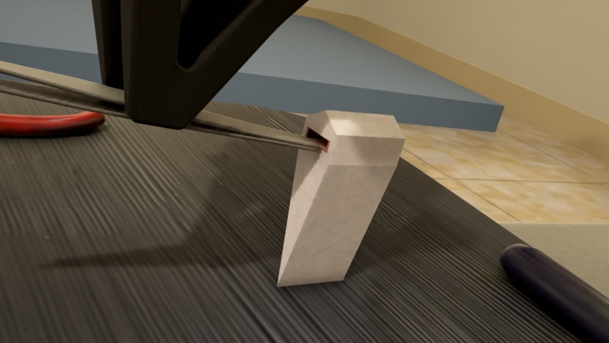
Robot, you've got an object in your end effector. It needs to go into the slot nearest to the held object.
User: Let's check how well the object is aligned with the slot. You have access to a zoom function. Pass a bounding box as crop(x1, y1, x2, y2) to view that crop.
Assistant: crop(200, 60, 360, 220)
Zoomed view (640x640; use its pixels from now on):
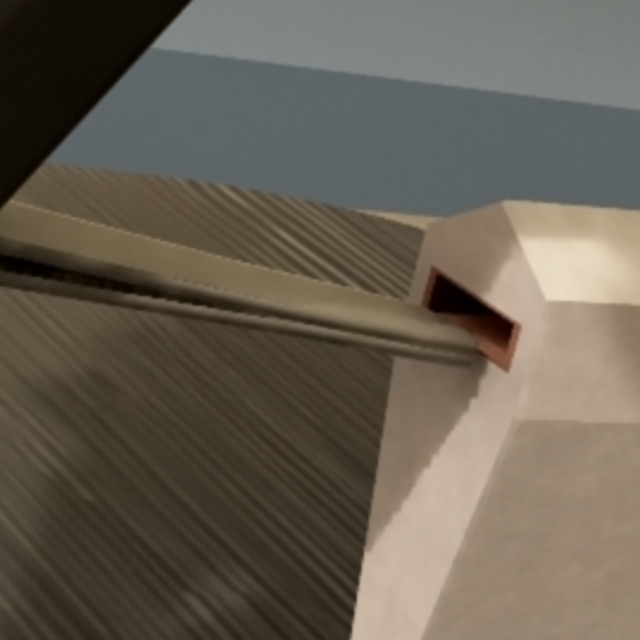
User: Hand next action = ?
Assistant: Swing the object's rear end 7° down in the image and 8° away from the camera, pivoting on its leading end. Move the object 1.6 mm up in the image and 0.6 mm toward the camera. Then slide it straight in.
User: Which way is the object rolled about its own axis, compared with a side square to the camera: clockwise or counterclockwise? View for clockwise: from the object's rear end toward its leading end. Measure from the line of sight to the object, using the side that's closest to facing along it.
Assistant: clockwise
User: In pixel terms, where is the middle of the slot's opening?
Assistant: (469, 318)
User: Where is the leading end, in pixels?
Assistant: (455, 339)
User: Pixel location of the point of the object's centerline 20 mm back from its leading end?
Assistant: (246, 294)
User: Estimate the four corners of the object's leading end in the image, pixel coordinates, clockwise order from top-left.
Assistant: (428, 306), (494, 349), (484, 373), (418, 330)
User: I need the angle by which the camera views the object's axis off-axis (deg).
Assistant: 46
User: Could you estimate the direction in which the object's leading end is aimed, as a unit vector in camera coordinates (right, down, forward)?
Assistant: [0.71, 0.12, 0.69]
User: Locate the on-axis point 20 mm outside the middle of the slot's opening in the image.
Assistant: (232, 306)
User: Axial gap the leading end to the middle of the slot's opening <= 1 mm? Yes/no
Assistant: yes
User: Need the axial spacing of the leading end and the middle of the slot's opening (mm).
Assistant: 0.6
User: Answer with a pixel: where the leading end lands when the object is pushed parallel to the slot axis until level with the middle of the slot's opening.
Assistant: (462, 339)
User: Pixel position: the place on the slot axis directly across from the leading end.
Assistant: (462, 318)
